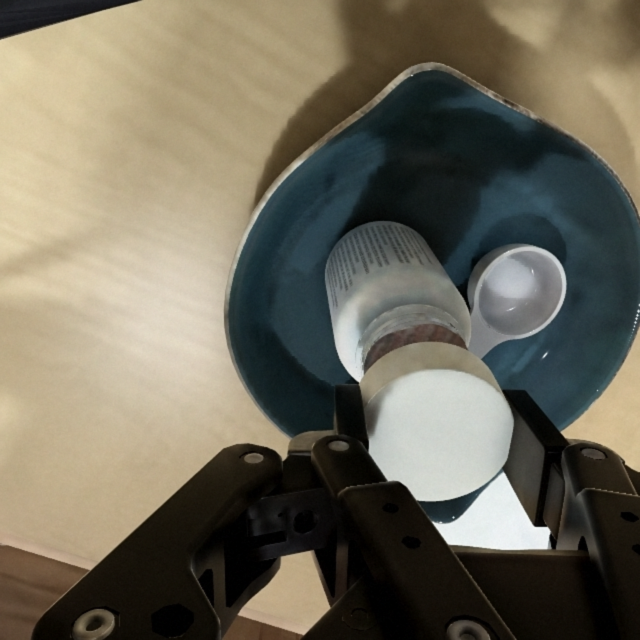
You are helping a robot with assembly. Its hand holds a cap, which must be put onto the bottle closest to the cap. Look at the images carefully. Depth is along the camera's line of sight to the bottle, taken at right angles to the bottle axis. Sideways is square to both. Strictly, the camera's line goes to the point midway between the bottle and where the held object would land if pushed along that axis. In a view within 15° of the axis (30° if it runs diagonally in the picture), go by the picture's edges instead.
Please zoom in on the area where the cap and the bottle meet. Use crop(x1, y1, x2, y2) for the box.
crop(320, 280, 540, 500)
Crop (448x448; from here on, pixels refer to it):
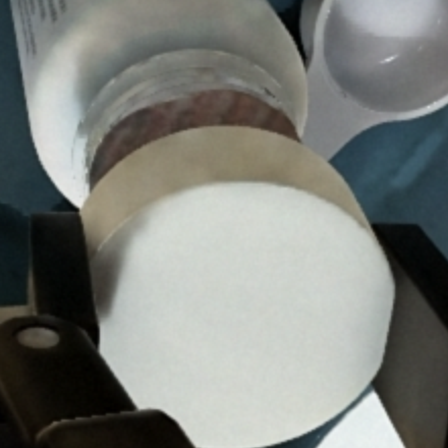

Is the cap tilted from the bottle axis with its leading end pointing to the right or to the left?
Right

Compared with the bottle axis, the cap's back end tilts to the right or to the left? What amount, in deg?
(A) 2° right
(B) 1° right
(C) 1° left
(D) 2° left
D

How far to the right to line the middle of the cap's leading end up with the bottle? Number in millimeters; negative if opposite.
1.8

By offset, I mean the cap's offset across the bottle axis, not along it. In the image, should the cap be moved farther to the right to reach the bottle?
Yes

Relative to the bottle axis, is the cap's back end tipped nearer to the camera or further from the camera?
Nearer

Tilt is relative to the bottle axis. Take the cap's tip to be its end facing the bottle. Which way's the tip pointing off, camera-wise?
Away from the camera.
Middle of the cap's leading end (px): (215, 259)
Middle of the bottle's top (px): (201, 189)
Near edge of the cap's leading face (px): (168, 133)
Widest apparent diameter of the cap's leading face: 299 px
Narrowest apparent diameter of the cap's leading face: 254 px
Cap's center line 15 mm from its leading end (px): (232, 316)
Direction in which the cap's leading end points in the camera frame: [0.02, -0.38, 0.92]
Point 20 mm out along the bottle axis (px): (230, 263)
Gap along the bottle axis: 17.1 mm
